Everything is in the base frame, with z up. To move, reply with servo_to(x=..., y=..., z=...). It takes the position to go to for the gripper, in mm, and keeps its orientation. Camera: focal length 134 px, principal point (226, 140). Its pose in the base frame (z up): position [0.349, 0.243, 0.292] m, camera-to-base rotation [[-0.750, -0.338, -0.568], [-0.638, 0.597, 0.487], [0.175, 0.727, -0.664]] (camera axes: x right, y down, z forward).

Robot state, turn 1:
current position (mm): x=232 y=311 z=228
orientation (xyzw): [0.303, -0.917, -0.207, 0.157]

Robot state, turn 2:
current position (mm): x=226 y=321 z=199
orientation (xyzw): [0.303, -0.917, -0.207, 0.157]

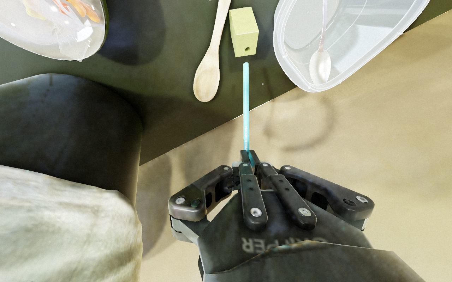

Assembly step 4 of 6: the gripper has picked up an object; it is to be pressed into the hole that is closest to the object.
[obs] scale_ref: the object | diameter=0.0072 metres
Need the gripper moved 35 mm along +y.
servo_to(x=226, y=356, z=199)
